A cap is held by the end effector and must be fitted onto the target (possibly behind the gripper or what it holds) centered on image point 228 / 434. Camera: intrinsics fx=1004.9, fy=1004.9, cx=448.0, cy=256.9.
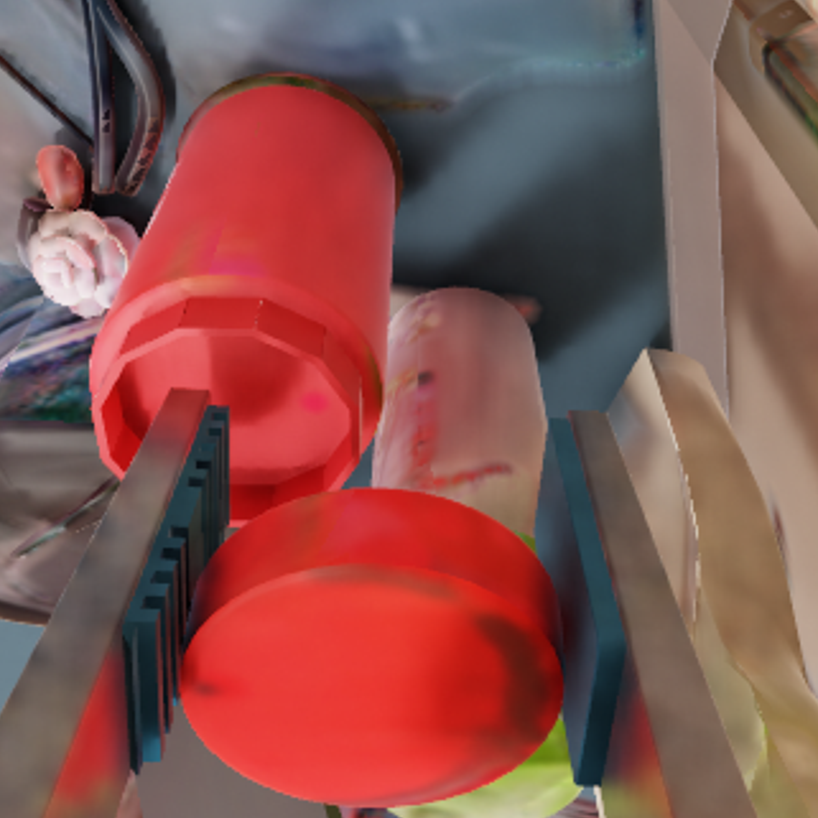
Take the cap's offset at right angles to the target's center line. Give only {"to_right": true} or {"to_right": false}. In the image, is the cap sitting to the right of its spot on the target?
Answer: {"to_right": true}
